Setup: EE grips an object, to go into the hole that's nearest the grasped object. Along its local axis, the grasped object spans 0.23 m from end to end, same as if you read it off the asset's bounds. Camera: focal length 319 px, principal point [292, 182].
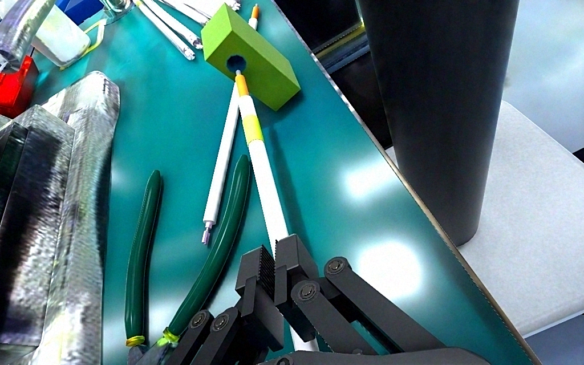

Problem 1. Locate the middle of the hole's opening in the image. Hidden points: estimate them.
[236, 64]
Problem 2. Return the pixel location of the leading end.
[238, 71]
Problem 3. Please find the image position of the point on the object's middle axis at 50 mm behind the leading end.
[253, 134]
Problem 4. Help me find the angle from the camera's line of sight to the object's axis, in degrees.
36°
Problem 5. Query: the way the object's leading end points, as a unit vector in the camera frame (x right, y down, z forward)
[-0.24, -0.81, 0.54]
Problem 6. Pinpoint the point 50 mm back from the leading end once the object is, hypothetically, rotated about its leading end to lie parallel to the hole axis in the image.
[251, 129]
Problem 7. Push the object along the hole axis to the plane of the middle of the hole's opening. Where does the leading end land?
[237, 70]
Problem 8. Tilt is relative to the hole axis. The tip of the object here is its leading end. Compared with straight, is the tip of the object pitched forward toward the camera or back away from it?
The tip is pitched forward toward the camera.
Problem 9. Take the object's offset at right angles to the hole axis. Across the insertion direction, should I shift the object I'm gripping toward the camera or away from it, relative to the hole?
I should shift it toward the camera.
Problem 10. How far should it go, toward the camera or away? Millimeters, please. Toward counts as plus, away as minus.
+4 mm
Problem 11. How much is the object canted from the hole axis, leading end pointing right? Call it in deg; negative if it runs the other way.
0
